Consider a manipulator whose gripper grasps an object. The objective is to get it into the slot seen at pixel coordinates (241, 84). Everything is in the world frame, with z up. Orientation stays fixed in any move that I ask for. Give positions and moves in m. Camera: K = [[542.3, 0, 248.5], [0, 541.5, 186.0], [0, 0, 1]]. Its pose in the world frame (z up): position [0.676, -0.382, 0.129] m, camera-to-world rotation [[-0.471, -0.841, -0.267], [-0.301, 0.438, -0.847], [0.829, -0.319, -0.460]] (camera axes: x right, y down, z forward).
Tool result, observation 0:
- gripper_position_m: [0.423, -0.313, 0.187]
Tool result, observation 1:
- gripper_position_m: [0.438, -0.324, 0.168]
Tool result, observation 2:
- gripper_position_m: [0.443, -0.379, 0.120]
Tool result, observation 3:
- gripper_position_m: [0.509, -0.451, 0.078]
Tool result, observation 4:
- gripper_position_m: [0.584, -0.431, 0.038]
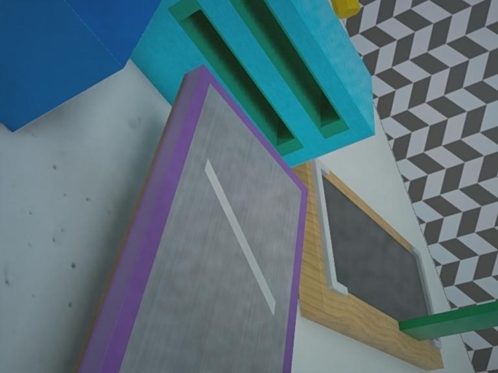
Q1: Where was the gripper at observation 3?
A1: [0.509, -0.451, 0.078]
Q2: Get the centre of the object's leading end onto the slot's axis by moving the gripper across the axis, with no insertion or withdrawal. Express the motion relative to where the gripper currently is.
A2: [0.005, 0.002, -0.006]
